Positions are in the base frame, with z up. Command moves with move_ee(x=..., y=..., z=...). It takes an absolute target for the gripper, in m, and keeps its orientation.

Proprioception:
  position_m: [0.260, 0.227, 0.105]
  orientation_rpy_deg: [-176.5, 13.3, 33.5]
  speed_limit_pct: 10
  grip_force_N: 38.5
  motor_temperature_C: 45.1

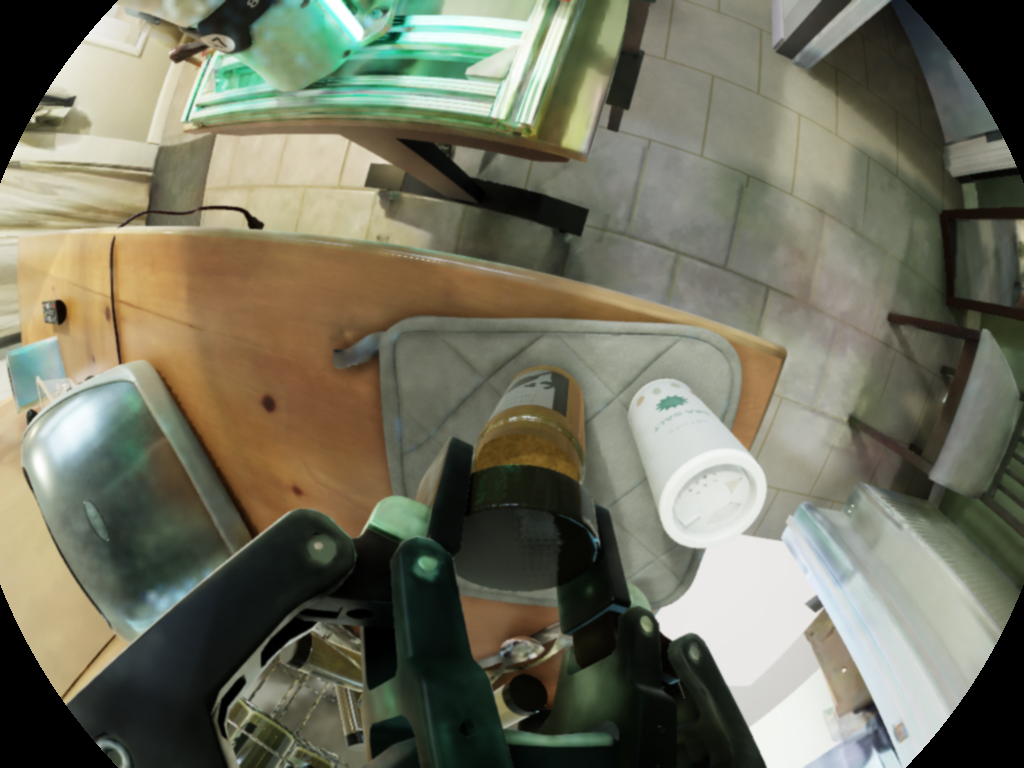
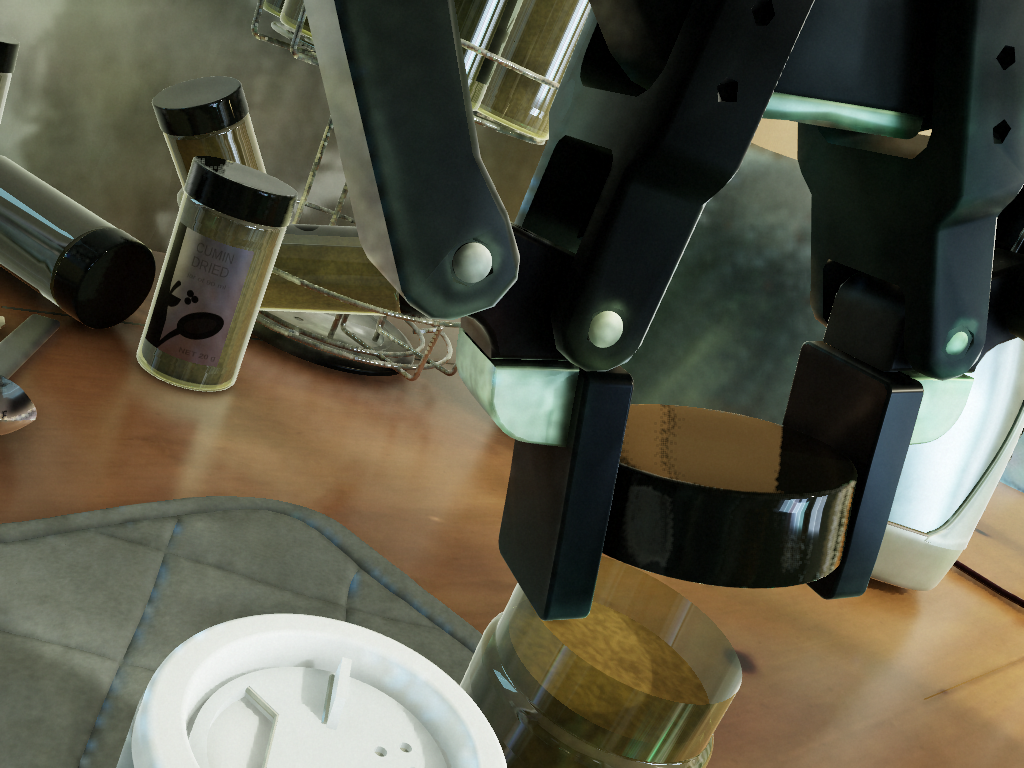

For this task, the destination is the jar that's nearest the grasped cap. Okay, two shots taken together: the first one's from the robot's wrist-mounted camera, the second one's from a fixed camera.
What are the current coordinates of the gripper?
[0.260, 0.227, 0.105]

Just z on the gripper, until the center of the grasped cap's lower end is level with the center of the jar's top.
move_ee(x=0.260, y=0.227, z=0.075)

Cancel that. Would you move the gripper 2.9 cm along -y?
move_ee(x=0.260, y=0.198, z=0.105)
